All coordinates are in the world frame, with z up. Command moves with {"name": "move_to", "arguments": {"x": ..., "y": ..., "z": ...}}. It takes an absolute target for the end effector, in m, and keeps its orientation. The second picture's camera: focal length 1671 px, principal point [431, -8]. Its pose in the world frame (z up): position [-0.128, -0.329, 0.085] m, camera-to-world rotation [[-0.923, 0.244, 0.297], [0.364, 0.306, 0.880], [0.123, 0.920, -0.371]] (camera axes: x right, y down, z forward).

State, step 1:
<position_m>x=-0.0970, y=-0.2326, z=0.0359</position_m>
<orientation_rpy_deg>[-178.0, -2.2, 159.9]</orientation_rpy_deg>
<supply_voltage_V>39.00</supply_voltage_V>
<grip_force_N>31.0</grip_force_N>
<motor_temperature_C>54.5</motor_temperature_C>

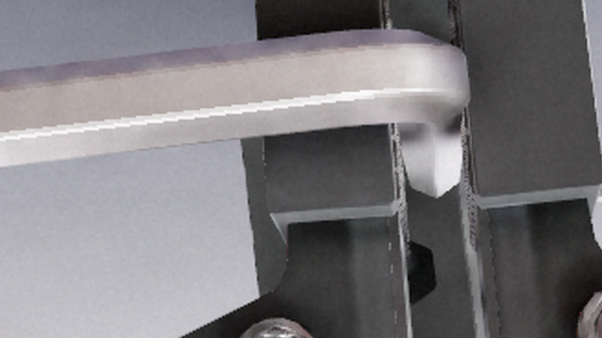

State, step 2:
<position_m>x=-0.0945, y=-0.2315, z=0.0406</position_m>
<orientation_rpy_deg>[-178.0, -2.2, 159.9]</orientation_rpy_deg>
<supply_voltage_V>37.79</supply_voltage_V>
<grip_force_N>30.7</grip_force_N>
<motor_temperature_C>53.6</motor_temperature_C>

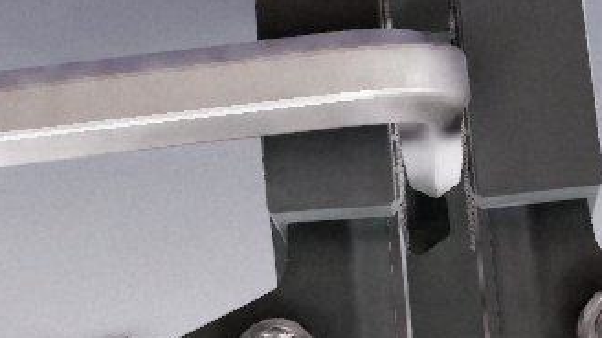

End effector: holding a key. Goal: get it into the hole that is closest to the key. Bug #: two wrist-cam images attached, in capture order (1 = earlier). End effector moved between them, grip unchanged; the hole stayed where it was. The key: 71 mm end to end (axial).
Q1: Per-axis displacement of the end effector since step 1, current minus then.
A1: x=0.0025, y=0.0011, z=0.0047

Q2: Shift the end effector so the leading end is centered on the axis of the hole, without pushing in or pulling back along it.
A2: {"name": "move_to", "arguments": {"x": -0.0916, "y": -0.2306, "z": 0.0447}}
